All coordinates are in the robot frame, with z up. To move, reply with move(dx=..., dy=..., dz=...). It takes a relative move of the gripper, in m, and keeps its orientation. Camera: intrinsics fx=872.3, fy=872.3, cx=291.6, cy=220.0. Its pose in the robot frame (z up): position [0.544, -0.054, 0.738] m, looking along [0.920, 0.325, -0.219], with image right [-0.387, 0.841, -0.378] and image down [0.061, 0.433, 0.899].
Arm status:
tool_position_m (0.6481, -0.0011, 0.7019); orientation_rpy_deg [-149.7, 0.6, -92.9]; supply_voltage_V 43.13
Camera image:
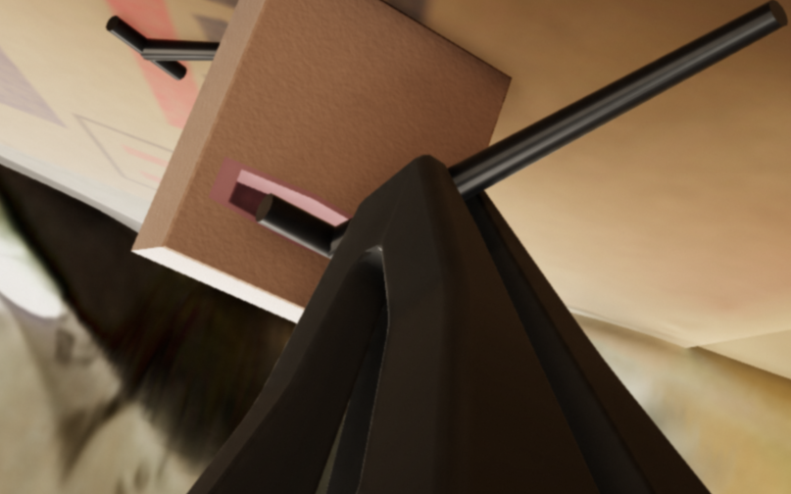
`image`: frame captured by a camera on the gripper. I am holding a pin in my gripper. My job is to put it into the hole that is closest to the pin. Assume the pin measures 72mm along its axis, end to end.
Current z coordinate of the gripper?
0.7019 m
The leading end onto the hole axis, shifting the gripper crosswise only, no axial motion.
move(dx=0.0000, dy=0.0034, dz=-0.0088)
